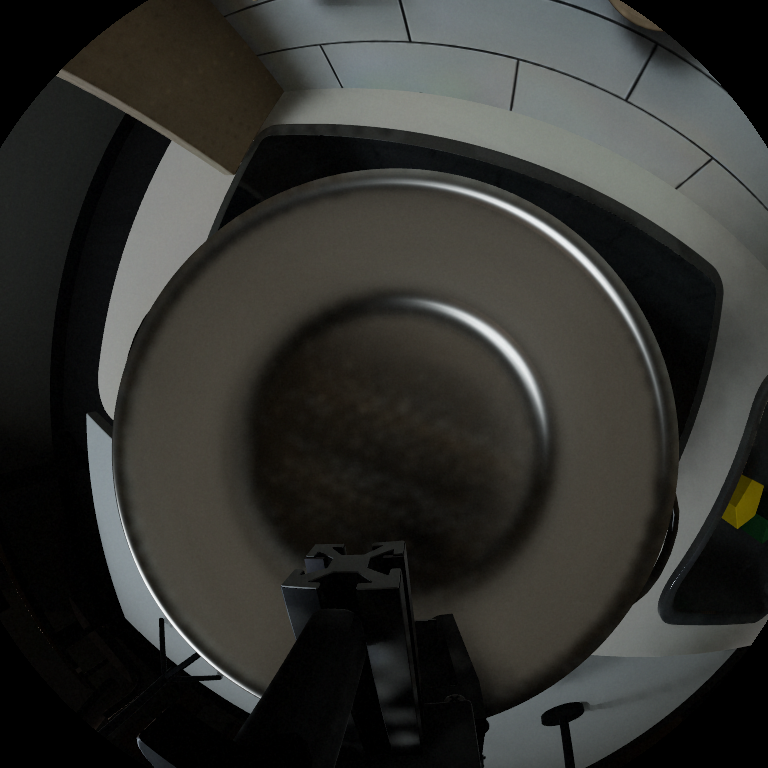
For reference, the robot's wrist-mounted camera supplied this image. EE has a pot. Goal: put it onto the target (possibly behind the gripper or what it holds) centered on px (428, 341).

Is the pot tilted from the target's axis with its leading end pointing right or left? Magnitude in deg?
6 deg left
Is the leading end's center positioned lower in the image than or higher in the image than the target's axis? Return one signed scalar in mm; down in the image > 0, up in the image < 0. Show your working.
Leading end at (389, 451), target at (428, 341)
Gap along the axis ≈ 31.5 mm
Pushed straight on, it lands at (405, 430)
Its miss has a component of 90.1 px down in the image
Scale that way ≈ 2.46 px/mm
Offset = 90.1 / 2.46 = 36.6 mm
Answer: 36.6
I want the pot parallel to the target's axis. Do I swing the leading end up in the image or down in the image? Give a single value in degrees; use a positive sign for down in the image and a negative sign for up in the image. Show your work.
Leading end at (389, 451)
50 mm back along its center line: (361, 456)
If it were straight, that would be at (328, 531)
The difference has a component of 73.8 px up in the image
At about 5.38 px/mm, that's 73.8 / 5.38 = 13.7 mm
Its back end leans asin(13.7 / 50) = 16° that way, so its leading end points down in the image
Answer: -16
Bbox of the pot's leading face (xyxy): [249, 305, 540, 595]
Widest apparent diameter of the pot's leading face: 293 px
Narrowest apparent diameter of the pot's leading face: 290 px
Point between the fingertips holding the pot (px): (406, 643)
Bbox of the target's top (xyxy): [169, 135, 717, 598]
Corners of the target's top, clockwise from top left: (263, 135), (717, 284), (586, 598), (169, 409)
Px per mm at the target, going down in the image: 2.5
